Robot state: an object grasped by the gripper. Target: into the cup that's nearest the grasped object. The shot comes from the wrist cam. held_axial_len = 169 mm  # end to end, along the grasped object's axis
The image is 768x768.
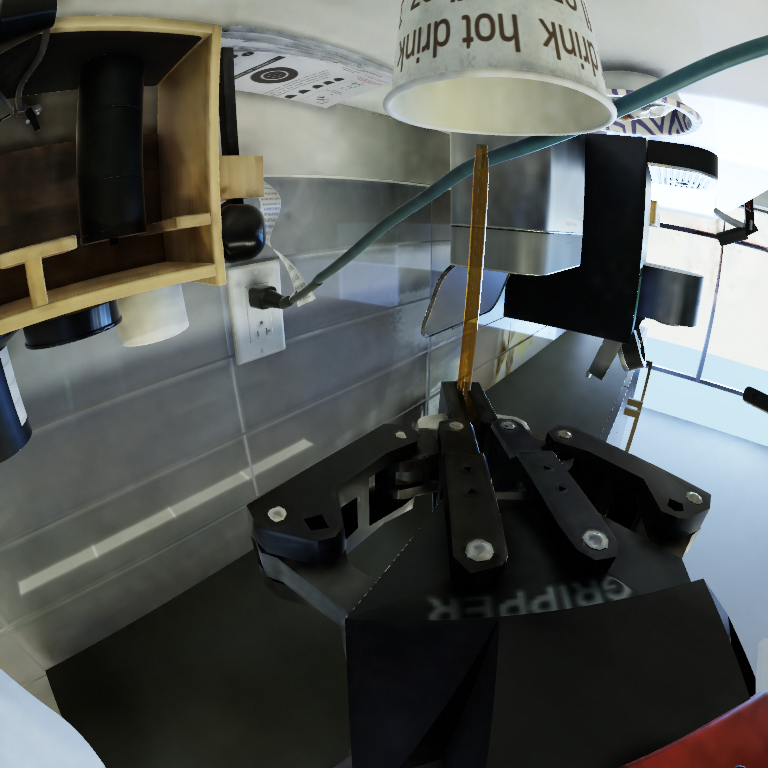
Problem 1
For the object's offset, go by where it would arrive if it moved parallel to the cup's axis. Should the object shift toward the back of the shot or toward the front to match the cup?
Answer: Toward the back
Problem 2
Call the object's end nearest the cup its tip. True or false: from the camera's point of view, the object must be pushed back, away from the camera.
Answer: True
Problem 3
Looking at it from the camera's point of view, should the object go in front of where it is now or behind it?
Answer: behind
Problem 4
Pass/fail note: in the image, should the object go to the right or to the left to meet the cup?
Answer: To the right
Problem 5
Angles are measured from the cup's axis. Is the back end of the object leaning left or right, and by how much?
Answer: Left, 2°
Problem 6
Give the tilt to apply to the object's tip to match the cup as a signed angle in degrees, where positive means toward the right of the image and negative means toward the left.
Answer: -2°
